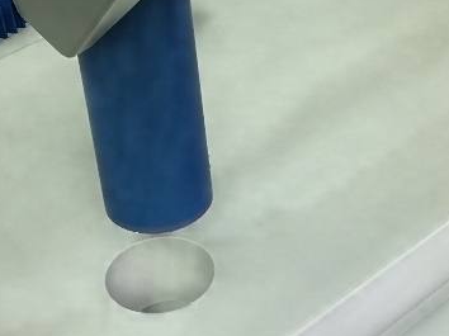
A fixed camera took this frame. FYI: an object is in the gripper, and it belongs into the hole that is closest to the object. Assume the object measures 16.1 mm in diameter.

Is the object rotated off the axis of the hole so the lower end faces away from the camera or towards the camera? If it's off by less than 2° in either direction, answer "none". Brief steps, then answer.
If it were straight, the object would be seen about 53° from end-on
It's seen about 54° from end-on
Its rear end leans 54 - 53 = 1° away from the camera, so its lower end points towards the camera
Final answer: none
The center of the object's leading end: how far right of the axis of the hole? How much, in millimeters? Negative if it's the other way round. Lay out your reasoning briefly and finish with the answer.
Lower end at [159, 201], hole at [159, 272]
Gap along the axis ≈ 12.8 mm
Pushed straight in, it lands at [170, 267]
Its miss has a component of 11.4 px right
Scale that way ≈ 6.49 px/mm
Offset = 11.4 / 6.49 = 1.8 mm
Final answer: 1.8
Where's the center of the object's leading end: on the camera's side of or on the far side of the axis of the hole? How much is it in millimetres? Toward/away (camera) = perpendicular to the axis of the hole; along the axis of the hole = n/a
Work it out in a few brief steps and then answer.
Lower end at [159, 201], hole at [159, 272]
Gap along the axis ≈ 12.8 mm
Pushed straight in, it lands at [170, 267]
Its miss has a component of 3.7 px away from the camera
Scale that way ≈ 4.38 px/mm
Offset = 3.7 / 4.38 = 0.8 mm
Final answer: 0.8 mm to the far side
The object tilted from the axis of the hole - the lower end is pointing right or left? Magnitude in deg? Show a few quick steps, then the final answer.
Lower end at [159, 201]
30 mm back along its center line: [132, 21]
If it were straight, that would be at [128, 24]
The difference has a component of 3.9 px right
At about 7.47 px/mm, that's 3.9 / 7.47 = 0.5 mm
Its rear end leans asin(0.5 / 30) = 1° that way, so its lower end points left
Final answer: 1° left
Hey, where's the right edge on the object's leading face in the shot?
[212, 193]
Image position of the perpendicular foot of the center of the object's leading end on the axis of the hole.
[147, 207]
